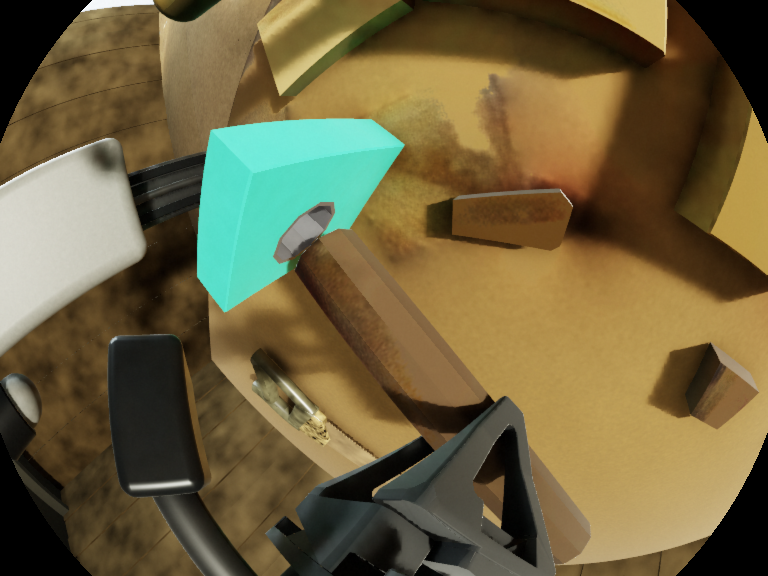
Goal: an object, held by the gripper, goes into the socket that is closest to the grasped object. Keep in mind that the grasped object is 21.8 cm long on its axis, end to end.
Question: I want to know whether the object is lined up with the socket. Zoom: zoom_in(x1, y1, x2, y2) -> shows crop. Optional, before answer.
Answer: zoom_in(230, 180, 520, 470)
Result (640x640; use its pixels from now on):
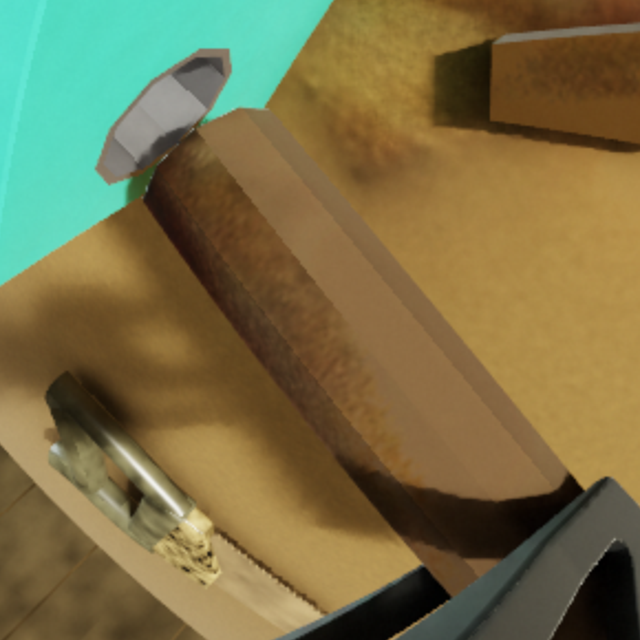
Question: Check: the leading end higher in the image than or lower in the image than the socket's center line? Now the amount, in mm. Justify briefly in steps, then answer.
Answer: Leading end at (209, 161), socket at (166, 117)
Gap along the axis ≈ 14.3 mm
Pushed straight in, it lands at (167, 120)
Its miss has a component of 1.1 px down in the image
Scale that way ≈ 4.39 px/mm
Offset = 1.1 / 4.39 = 0.3 mm
So: 0.3 mm lower
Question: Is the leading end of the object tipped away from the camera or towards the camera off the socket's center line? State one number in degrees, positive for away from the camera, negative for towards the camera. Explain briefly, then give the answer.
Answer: If it were straight, the object would be seen about 75° from end-on
It's seen about 65° from end-on
Its tail end leans 75 - 65 = 10° towards the camera, so its leading end points away from the camera
So: 10
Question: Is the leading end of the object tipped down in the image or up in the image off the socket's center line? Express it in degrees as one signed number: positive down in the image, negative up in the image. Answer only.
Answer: -7
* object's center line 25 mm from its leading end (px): (275, 246)
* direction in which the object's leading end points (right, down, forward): [-0.62, -0.76, 0.21]
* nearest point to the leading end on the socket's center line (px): (208, 159)
